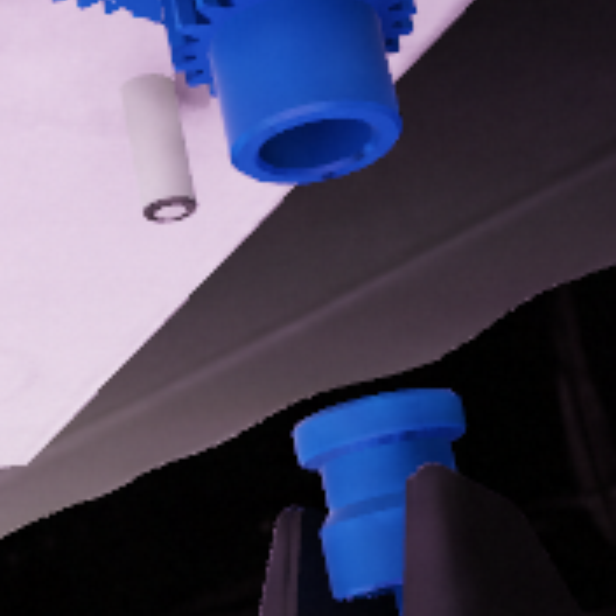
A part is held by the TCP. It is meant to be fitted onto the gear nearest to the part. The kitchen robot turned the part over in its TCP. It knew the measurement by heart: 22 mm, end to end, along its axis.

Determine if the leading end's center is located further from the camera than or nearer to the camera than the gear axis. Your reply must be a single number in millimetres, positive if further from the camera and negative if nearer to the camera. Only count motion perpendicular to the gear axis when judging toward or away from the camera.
1.7
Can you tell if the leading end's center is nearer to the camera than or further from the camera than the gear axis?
further
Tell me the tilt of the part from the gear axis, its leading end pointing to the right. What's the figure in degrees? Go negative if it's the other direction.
0
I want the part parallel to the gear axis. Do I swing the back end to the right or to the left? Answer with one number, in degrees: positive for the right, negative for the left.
0
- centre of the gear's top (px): x=317, y=148
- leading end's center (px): x=375, y=411
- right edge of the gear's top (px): x=404, y=130
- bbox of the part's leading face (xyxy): [291, 386, 459, 434]
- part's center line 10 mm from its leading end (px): x=400, y=526
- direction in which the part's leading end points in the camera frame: [-0.21, -0.97, 0.14]
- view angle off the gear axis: 66°
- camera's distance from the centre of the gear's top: 11.4 cm
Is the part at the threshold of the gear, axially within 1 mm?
no
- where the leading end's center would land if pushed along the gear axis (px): x=321, y=156
